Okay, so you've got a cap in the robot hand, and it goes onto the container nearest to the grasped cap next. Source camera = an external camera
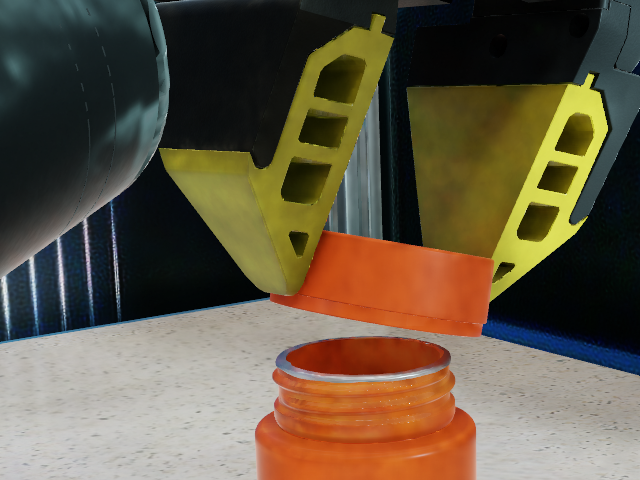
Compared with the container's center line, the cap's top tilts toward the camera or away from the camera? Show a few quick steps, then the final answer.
Lower end at (374, 318)
10 mm back along its center line: (381, 275)
If it were straight, that would be at (373, 276)
The difference has a component of 1.3 px away from the camera
At about 0.8 px/mm, that's 1.3 / 0.8 = 1.6 mm
Its top leans asin(1.6 / 10) = 9° that way, so its lower end points toward the camera
=> Away

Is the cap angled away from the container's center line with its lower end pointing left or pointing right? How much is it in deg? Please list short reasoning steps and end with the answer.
Lower end at (374, 318)
10 mm back along its center line: (381, 275)
If it were straight, that would be at (373, 276)
The difference has a component of 8.4 px right
At about 4.31 px/mm, that's 8.4 / 4.31 = 1.9 mm
Its top leans asin(1.9 / 10) = 11° that way, so its lower end points left
=> 11 degrees left
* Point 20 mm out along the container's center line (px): (360, 271)
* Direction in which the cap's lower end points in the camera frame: [-0.17, 0.99, 0.00]
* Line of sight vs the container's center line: 76 degrees
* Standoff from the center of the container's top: 8.9 mm
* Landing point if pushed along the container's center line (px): (375, 355)
